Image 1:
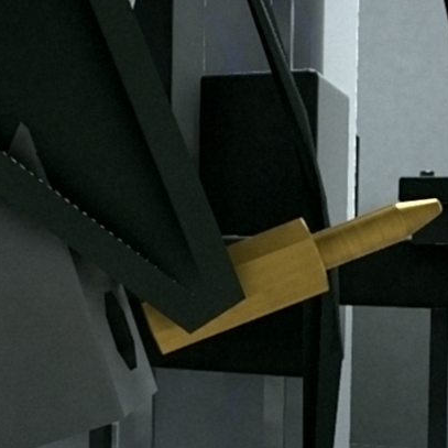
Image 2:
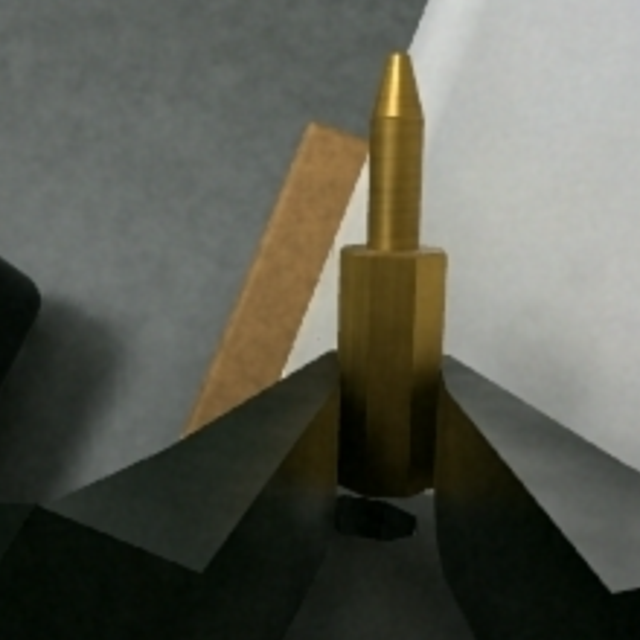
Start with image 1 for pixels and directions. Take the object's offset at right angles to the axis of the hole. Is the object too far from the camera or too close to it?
Too close to the camera, by 1.6 mm.

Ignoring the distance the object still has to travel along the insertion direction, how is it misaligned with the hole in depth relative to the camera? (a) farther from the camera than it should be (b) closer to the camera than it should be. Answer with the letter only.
b

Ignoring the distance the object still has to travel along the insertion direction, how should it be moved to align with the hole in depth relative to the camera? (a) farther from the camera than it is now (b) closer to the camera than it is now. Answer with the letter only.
a

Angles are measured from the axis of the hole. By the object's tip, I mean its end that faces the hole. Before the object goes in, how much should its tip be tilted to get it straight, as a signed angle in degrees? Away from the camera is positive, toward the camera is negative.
+7.6°

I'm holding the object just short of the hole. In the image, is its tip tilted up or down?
Down

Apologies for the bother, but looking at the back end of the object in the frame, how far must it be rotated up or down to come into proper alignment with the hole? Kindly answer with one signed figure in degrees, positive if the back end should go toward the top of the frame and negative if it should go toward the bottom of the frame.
-2.5°
